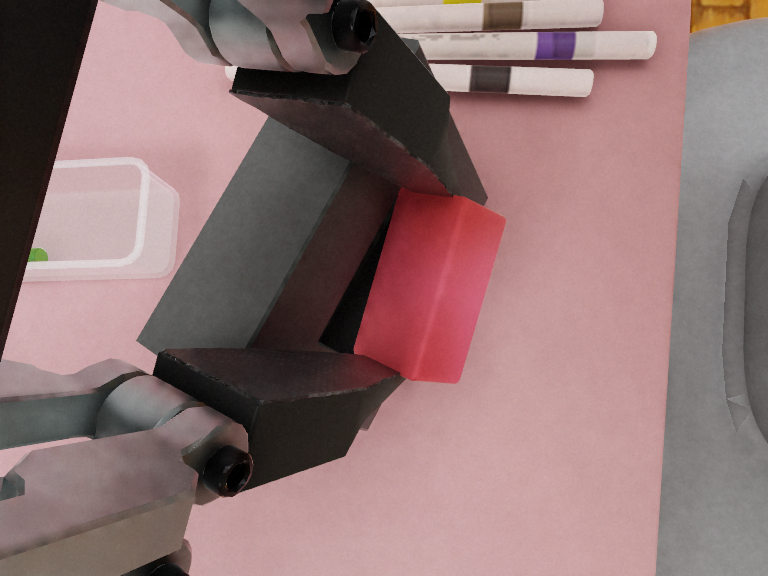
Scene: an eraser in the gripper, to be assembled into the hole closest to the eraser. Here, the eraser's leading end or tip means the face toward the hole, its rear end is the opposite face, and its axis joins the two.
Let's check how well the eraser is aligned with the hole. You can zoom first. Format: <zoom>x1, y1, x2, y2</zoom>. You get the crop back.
<zoom>230, 110, 550, 430</zoom>
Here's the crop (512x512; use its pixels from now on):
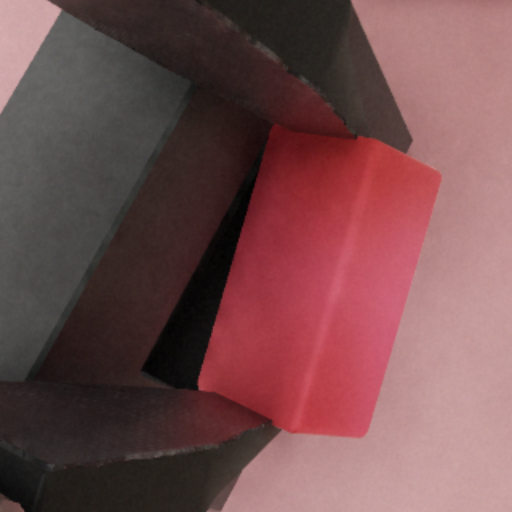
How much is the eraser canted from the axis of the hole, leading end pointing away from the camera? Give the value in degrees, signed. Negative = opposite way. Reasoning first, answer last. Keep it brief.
If it were straight, the eraser would be seen about 61° from end-on
It's seen about 45° from end-on
Its rear end leans 61 - 45 = 16° toward the camera, so its leading end points away from the camera
Answer: 16
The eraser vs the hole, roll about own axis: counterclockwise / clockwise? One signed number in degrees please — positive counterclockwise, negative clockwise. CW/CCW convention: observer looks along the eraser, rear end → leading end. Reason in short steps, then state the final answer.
Across its leading end, its midline runs from (231, 393) to (305, 135)
Matched to the hole, that would run from (208, 386) to (326, 149)
So it's rolled about 15° counterclockwise
Answer: 15
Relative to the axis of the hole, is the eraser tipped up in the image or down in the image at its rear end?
Up
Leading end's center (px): (268, 265)
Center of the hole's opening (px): (244, 258)
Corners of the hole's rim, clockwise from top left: (289, 96), (332, 162), (204, 405), (138, 374)
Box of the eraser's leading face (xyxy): [192, 118, 339, 398]
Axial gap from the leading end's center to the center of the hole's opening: 4.3 mm
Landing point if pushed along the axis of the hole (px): (245, 255)
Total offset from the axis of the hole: 0.5 mm
